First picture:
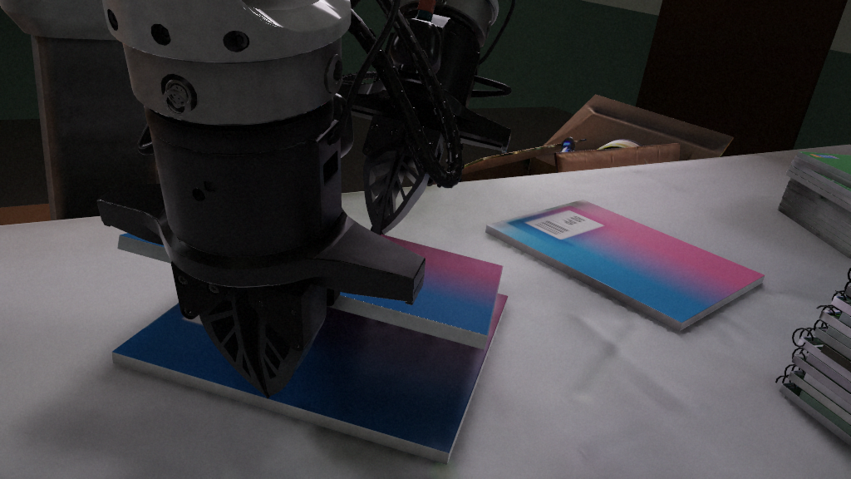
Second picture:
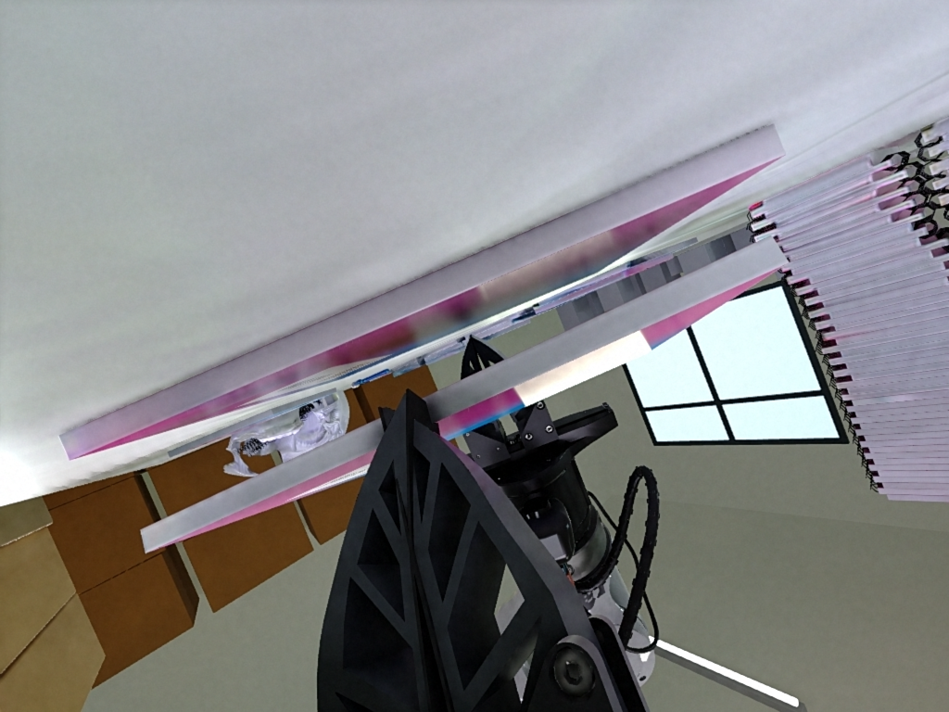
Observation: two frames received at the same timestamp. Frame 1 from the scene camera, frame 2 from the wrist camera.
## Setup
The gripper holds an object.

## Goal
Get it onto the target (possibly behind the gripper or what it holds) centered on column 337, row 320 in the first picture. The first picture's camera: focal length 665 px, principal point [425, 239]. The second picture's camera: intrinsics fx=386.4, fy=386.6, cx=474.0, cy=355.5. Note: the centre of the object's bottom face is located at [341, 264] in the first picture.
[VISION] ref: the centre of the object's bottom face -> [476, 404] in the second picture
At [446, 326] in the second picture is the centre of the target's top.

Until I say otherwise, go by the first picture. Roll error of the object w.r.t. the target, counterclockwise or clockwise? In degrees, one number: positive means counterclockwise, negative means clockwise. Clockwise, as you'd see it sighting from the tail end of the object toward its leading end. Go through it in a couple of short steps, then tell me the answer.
Across its leading end, its midline runs from [196, 225] to [494, 305]
Matched to the target, that would run from [202, 224] to [493, 308]
So it's rolled about 5° counterclockwise
Final answer: +5
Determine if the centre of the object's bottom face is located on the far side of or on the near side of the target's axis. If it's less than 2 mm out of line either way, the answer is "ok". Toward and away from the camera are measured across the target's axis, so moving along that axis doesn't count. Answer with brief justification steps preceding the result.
The first picture: leading end at [341, 264], target at [337, 320]
The second picture: leading end at [476, 404], target at [446, 326]
Let g be the gap along the axis, d the offset away from the first picture's camera, and s the offset to the right in the first picture
s ≈ -0.4 mm
In the first picture it looks 34.3 mm out along the axis: 0.85 g + 0.52 d = 34.3
In the second picture it looks 39.8 mm out along the axis: 1.0 g - 0.06 d - 0.03 s = 39.8
Solving: g = 39.8 mm, d = 0.8 mm
Final answer: ok
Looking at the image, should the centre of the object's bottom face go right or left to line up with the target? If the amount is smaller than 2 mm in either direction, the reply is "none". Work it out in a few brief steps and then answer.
Leading end at [341, 264], target at [337, 320]
Gap along the axis ≈ 39.9 mm
Pushed straight on, it lands at [336, 319]
Its miss has a component of 0.6 px left
Scale that way ≈ 1.56 px/mm
Offset = 0.6 / 1.56 = 0.4 mm
Final answer: none
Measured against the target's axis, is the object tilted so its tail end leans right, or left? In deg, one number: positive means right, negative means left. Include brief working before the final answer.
Leading end at [341, 264]
10 mm back along its center line: [344, 249]
If it were straight, that would be at [342, 249]
The difference has a component of 1.9 px right
At about 1.63 px/mm, that's 1.9 / 1.63 = 1.2 mm
Its tail end leans asin(1.2 / 10) = 7° that way, so its leading end points left
Final answer: +7
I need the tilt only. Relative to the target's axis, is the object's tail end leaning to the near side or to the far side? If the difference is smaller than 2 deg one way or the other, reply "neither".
far side
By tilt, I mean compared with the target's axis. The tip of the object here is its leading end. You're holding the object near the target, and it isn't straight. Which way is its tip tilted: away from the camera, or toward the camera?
toward
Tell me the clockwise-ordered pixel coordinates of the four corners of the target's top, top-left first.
[110, 352], [267, 236], [508, 295], [449, 453]
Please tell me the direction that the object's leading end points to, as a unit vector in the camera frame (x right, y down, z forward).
[-0.22, 0.95, 0.20]
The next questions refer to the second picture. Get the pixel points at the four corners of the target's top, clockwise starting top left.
[66, 461], [788, 153], [597, 272], [343, 378]
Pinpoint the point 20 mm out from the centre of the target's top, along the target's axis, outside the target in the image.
[462, 365]
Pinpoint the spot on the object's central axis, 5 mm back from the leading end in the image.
[481, 413]
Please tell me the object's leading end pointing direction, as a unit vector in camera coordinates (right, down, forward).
[-0.39, -0.90, 0.20]
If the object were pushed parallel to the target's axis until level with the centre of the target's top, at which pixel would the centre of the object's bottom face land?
[445, 326]
